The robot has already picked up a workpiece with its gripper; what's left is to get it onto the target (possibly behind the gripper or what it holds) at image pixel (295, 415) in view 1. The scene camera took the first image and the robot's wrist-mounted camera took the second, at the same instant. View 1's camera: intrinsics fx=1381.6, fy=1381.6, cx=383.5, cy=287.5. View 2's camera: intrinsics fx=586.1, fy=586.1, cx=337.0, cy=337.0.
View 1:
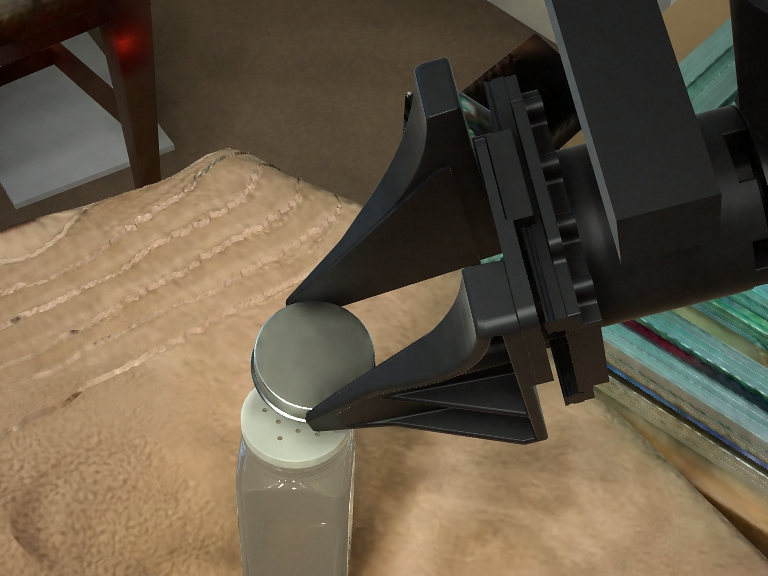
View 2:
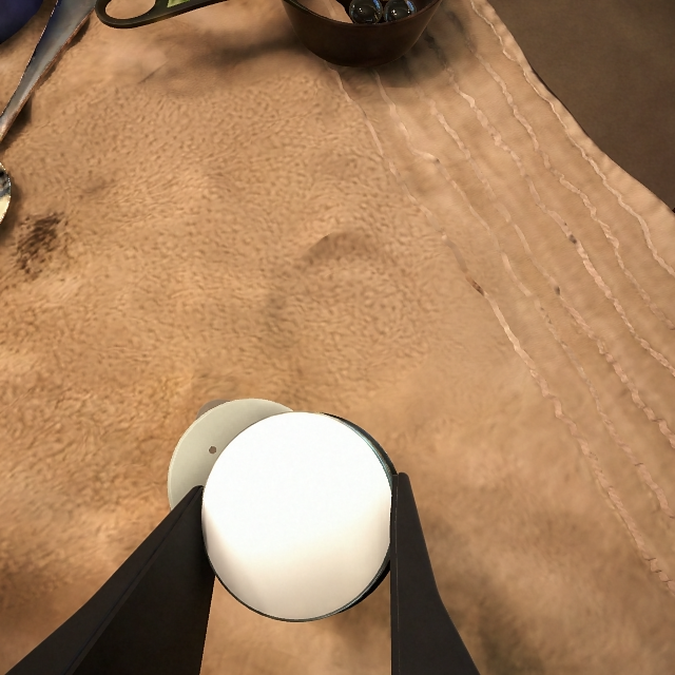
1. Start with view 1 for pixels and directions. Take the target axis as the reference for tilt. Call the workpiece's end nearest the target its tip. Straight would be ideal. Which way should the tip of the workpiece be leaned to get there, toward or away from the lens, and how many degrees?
Toward the lens, 13°

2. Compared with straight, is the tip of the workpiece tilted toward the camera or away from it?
The tip is tilted 13° away from the camera.

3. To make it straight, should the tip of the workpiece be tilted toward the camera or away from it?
The tip should be tilted 13° toward the camera.

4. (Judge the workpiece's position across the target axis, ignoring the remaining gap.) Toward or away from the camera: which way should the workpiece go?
Toward the camera

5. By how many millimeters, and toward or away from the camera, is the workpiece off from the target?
14 mm away from the camera.

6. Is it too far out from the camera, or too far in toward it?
Too far out from the camera, 14 mm.

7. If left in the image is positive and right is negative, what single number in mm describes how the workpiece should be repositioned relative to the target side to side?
+6 mm

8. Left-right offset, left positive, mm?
-6 mm

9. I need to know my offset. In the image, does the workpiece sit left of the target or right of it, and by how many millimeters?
Right of it, 6 mm

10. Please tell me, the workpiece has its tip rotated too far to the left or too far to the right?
Too far to the left.

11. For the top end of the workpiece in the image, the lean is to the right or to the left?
right
